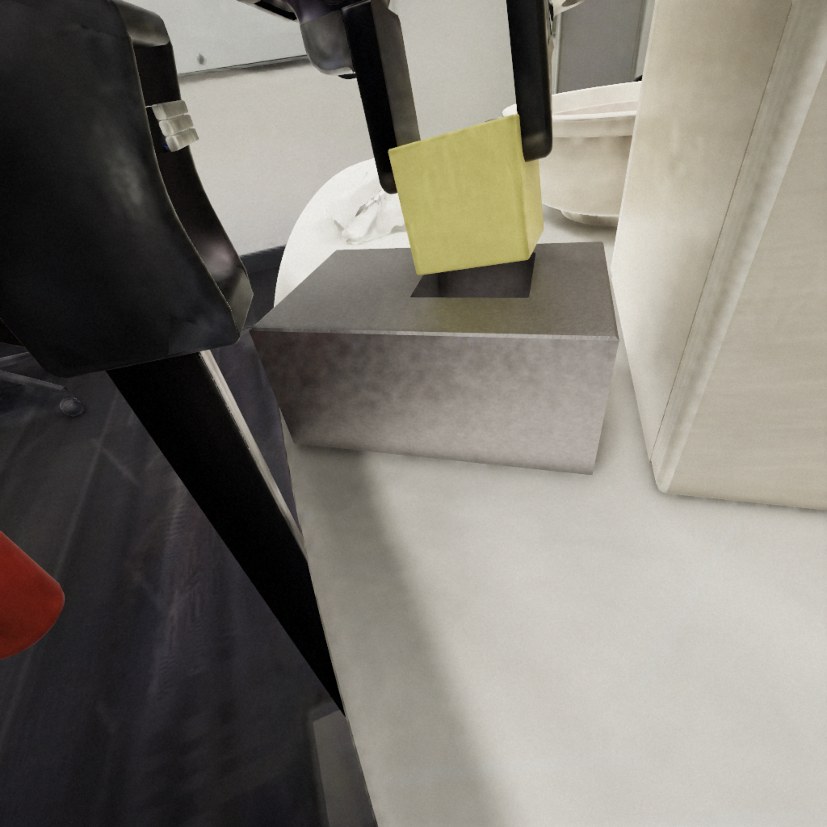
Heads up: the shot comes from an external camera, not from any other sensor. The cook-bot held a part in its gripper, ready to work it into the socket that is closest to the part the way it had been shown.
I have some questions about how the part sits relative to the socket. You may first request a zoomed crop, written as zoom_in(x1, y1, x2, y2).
zoom_in(320, 30, 620, 330)
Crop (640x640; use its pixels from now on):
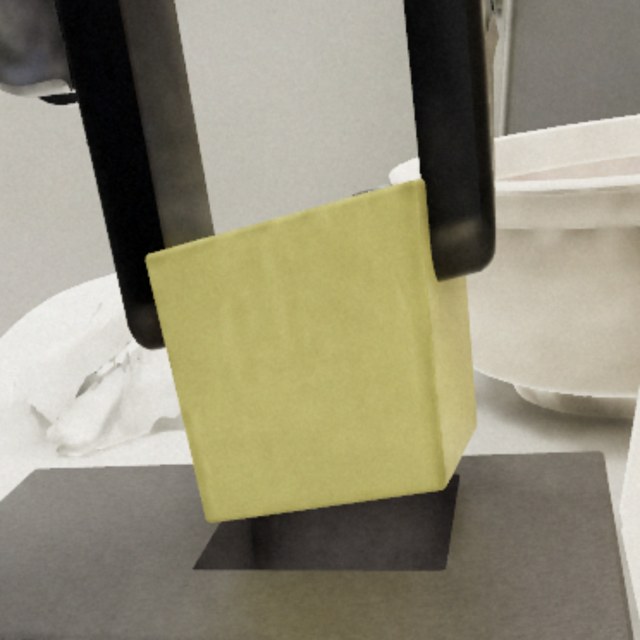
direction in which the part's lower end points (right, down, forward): [0.23, 0.83, 0.50]
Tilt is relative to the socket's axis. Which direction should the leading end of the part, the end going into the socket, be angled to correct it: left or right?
left
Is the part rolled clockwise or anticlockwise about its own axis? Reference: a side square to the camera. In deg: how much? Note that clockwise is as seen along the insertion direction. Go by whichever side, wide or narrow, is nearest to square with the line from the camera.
clockwise, 15°
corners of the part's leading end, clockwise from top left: [205, 525], [273, 462], [478, 428], [446, 491]
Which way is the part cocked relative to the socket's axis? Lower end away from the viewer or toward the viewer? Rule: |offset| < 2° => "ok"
toward
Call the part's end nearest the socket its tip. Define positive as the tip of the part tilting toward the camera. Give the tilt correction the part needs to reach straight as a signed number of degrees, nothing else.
-7
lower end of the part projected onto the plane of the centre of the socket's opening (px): [348, 515]
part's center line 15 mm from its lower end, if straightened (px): [344, 351]
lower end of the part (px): [347, 474]
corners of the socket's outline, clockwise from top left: [246, 479], [460, 473], [445, 570], [191, 570]
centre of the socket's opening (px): [333, 519]
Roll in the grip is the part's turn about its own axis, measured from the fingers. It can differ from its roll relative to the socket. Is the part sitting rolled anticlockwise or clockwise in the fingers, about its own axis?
clockwise
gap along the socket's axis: 5.6 mm
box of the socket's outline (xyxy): [191, 473, 460, 570]
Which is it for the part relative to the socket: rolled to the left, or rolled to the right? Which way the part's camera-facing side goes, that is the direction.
left
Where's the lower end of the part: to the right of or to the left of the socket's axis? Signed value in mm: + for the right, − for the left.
2.0
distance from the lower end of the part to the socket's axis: 2.2 mm
